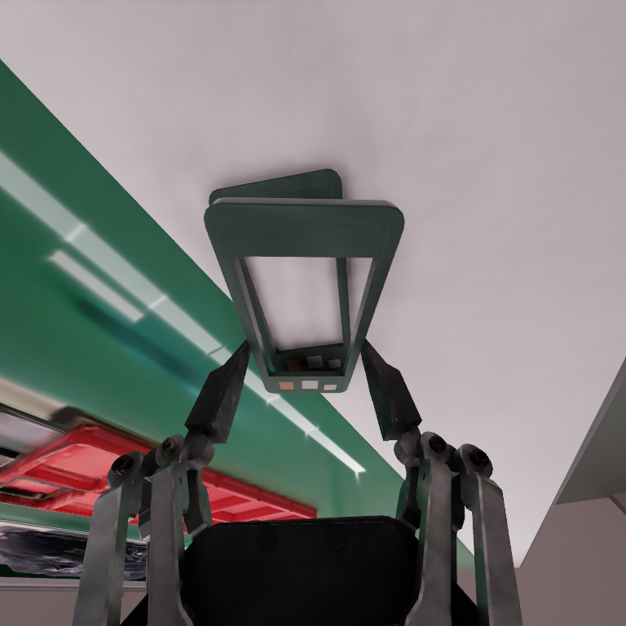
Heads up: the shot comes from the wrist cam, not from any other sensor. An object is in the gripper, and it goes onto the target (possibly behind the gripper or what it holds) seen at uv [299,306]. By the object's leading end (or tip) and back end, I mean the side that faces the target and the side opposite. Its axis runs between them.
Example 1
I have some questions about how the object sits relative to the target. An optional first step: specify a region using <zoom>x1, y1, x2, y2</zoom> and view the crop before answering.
<zoom>80, 140, 470, 530</zoom>
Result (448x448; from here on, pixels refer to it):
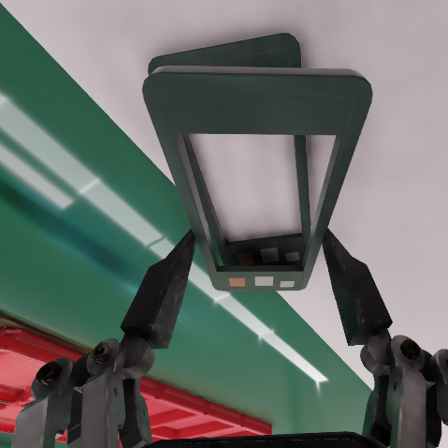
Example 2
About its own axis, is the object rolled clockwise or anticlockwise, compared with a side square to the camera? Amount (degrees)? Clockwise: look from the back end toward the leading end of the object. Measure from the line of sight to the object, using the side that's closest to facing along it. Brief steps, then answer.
Across its leading end, its midline runs from (194, 223) to (324, 223)
Square to the camera, that would run from (194, 222) to (324, 223)
So it's rolled about 1° anticlockwise
Final answer: 1° anticlockwise
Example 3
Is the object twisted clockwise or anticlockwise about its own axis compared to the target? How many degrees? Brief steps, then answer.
Across its leading end, its midline runs from (194, 223) to (324, 223)
Matched to the target, that would run from (198, 229) to (325, 216)
So it's rolled about 10° clockwise
Final answer: 10° clockwise
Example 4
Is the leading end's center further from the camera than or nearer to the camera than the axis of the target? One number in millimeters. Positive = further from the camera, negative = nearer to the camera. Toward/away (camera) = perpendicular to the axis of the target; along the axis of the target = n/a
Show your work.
Leading end at (260, 223), target at (252, 191)
Gap along the axis ≈ 25.5 mm
Pushed straight on, it lands at (260, 199)
Its miss has a component of 7.3 px further from the camera
Scale that way ≈ 1.23 px/mm
Offset = 7.3 / 1.23 = 5.9 mm
Final answer: +5.9
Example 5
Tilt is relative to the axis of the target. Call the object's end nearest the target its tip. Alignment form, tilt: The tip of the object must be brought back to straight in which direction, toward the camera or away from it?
The tip must be brought back 12° away from the camera.
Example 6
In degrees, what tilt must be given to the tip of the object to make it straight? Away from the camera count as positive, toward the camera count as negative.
+12°
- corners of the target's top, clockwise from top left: (139, 58), (300, 27), (314, 265), (227, 275)
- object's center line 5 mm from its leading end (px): (259, 230)
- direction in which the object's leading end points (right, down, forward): [-0.01, -0.71, 0.70]
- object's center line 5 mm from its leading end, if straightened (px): (259, 228)
